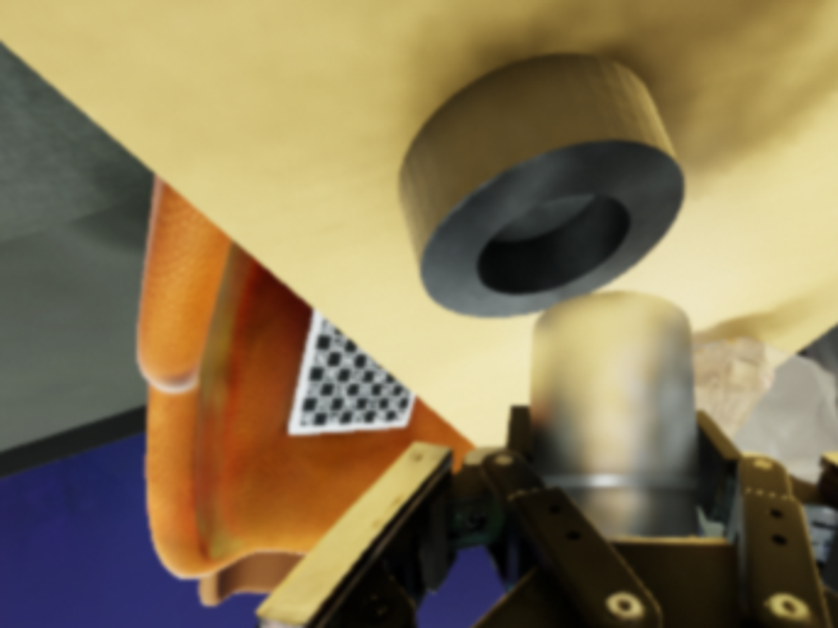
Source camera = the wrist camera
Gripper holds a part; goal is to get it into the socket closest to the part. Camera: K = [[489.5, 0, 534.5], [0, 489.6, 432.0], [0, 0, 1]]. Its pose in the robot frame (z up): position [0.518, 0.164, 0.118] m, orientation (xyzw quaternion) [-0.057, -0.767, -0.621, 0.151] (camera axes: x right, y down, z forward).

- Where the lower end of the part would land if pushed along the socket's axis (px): (581, 245)

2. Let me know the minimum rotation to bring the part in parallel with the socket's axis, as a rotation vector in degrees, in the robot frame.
[4, -18, 0]

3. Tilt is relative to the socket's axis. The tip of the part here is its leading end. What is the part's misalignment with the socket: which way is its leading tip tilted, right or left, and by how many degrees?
Right, 18 degrees

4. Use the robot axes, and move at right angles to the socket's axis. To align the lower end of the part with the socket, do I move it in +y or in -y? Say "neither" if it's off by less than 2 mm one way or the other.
neither
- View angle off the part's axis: 68°
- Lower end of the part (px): (609, 319)

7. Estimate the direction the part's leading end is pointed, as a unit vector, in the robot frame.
[-0.31, -0.07, -0.95]
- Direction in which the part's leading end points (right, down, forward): [0.01, -0.99, 0.16]

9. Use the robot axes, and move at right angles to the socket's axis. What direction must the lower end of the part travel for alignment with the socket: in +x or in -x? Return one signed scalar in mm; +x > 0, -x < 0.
+10.6
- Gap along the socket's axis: 29.5 mm
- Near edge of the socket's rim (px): (534, 207)

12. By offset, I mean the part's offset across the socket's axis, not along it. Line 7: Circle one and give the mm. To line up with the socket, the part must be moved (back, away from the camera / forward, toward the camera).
Forward, toward the camera, 3.6 mm

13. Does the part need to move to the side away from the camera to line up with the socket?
No
